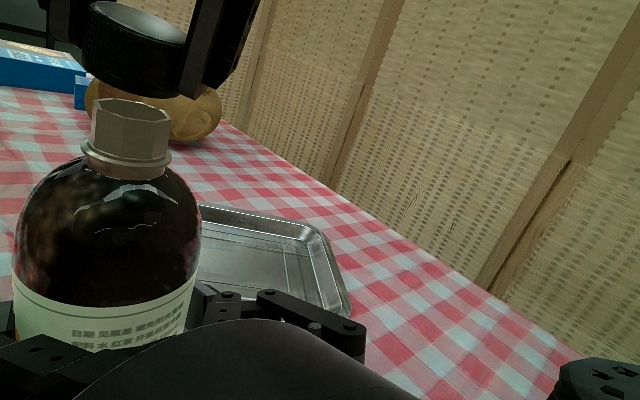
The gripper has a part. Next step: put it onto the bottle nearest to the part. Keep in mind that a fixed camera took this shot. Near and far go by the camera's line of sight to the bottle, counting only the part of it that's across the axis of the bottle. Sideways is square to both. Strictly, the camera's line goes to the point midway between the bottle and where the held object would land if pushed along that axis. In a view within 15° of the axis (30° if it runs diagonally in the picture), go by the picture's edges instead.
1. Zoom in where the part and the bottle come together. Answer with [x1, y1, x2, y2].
[60, 10, 210, 160]
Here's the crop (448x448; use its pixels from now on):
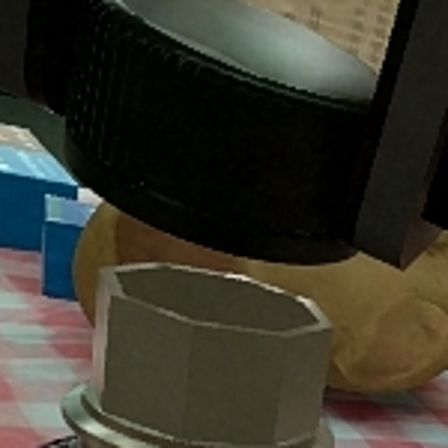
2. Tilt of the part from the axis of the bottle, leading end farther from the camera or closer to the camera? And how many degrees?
11° farther
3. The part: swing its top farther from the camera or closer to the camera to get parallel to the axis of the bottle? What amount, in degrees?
11° farther
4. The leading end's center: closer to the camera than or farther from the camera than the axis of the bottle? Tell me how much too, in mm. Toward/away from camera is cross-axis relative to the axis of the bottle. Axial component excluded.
0.9 mm closer
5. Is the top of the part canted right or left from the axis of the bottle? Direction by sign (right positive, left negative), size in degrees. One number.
+4
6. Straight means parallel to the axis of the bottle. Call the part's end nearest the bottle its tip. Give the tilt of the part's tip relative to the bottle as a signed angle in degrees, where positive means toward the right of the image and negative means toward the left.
-4°
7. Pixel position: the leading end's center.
x=224, y=196
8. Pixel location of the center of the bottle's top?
x=220, y=297
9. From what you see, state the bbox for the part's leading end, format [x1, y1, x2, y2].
[63, 128, 364, 267]
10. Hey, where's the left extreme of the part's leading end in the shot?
x=63, y=146
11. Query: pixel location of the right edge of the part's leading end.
x=364, y=240
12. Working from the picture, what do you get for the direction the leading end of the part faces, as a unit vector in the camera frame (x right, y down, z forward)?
[-0.45, 0.76, 0.48]
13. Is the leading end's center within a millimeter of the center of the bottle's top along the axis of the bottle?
no
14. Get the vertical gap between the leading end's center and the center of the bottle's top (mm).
11.6
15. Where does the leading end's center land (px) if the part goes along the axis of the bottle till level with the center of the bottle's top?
x=213, y=298
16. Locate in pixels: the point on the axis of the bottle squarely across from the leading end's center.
x=232, y=196
